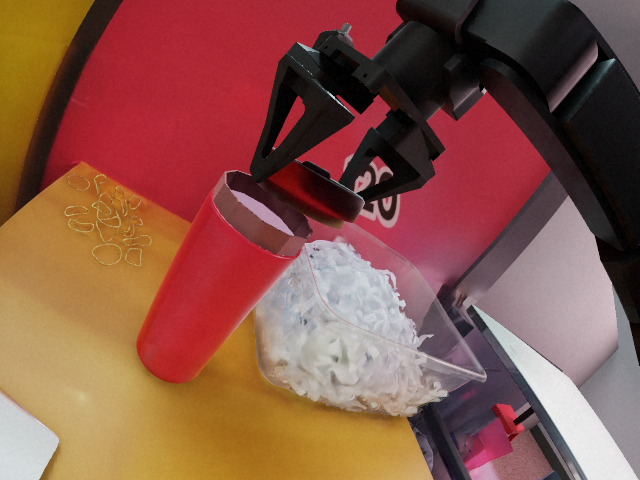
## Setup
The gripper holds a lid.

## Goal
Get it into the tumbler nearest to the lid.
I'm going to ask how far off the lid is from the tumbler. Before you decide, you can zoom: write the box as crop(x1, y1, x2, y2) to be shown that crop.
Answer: crop(170, 100, 360, 290)
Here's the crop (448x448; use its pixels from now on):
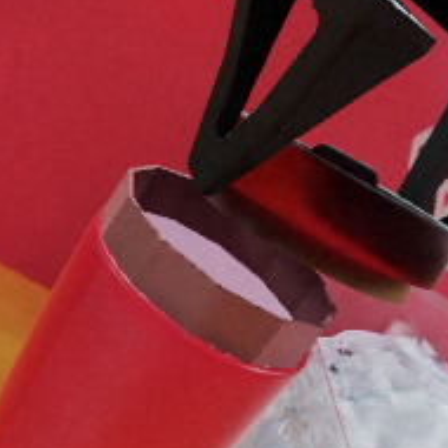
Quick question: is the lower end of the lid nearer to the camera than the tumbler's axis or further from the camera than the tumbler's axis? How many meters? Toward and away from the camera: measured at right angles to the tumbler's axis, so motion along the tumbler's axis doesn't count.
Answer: Can't tell exactly from this view: probably between 0.004 m further and 0.014 m further. I'd look again from closer, or from another side.
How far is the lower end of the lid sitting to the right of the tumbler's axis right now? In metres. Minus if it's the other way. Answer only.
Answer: 0.017
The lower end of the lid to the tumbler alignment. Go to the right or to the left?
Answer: Left
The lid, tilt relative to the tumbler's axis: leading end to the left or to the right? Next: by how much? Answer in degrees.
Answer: Right, 8 degrees
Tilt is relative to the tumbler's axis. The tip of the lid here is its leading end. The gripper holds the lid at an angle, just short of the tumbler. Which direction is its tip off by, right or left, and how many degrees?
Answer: Right, 8 degrees
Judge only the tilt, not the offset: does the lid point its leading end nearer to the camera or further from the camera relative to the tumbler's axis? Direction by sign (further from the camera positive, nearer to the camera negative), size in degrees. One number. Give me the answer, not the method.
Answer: -8
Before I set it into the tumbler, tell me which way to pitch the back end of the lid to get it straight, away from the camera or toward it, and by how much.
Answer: Toward the camera by 8°
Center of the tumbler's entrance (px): (234, 241)
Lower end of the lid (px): (302, 244)
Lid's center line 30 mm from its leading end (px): (350, 160)
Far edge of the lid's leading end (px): (309, 233)
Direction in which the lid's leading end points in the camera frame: [-0.49, 0.85, 0.19]
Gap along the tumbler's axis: 0.010 m
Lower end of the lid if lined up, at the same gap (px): (252, 217)
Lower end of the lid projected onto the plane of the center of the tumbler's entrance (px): (284, 267)
